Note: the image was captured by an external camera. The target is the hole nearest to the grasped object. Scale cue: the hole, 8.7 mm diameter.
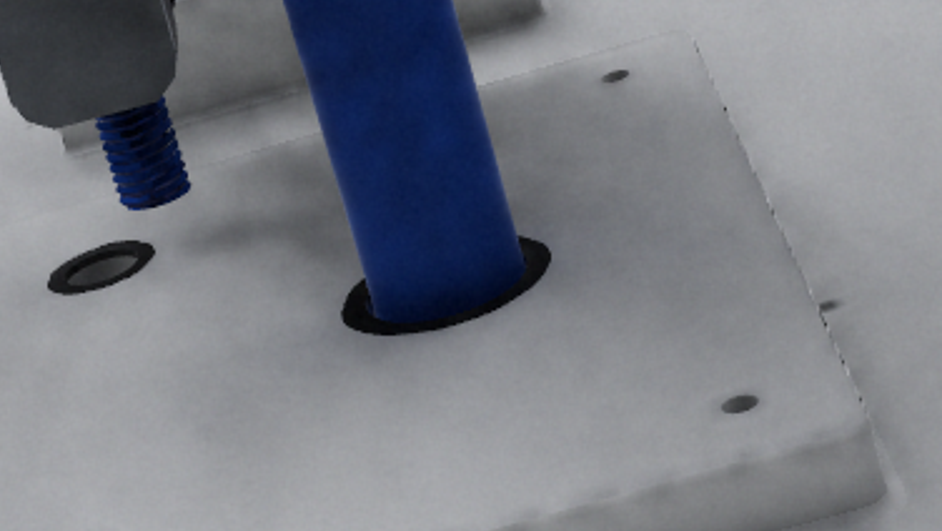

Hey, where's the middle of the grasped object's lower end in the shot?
(156, 195)
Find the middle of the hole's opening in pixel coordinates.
(101, 267)
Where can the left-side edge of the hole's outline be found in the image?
(63, 279)
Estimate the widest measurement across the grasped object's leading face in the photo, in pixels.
74 px
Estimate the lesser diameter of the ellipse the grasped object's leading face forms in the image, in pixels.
23 px
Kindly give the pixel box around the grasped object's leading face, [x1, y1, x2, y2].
[120, 179, 191, 211]
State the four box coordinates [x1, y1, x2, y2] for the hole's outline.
[63, 248, 138, 285]
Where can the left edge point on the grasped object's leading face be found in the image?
(120, 207)
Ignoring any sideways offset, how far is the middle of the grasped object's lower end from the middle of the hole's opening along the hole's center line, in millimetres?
6.4 mm
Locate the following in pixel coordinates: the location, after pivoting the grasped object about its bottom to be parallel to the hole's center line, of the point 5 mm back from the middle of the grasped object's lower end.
(142, 155)
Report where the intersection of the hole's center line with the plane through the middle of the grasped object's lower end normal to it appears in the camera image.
(83, 216)
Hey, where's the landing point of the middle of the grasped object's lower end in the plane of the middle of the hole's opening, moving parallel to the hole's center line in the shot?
(173, 246)
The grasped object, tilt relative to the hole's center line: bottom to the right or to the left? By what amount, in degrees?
left, 1°
